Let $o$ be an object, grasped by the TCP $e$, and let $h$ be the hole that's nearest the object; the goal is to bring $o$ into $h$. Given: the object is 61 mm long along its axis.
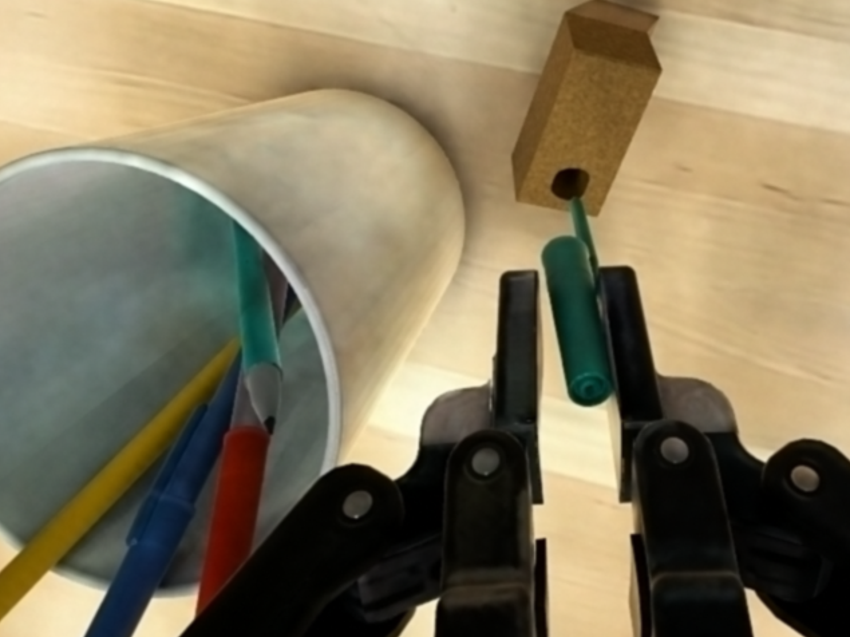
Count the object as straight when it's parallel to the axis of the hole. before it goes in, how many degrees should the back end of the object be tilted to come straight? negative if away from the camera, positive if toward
-6.8°

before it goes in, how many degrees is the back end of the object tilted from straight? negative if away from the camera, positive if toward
+6.8°

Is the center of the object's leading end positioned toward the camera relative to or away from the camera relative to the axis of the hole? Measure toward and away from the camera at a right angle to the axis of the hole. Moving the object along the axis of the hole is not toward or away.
Toward

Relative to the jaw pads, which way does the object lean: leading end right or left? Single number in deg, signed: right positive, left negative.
-3.1

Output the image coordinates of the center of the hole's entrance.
(570, 184)

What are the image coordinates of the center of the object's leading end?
(575, 201)

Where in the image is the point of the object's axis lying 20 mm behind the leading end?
(585, 252)

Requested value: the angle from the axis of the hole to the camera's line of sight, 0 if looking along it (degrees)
38.0°

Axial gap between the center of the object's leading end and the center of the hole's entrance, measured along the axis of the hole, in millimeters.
11.7 mm

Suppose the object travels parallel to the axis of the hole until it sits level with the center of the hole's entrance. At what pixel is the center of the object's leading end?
(569, 171)

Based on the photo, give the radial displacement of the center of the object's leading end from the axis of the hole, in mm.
3.8 mm
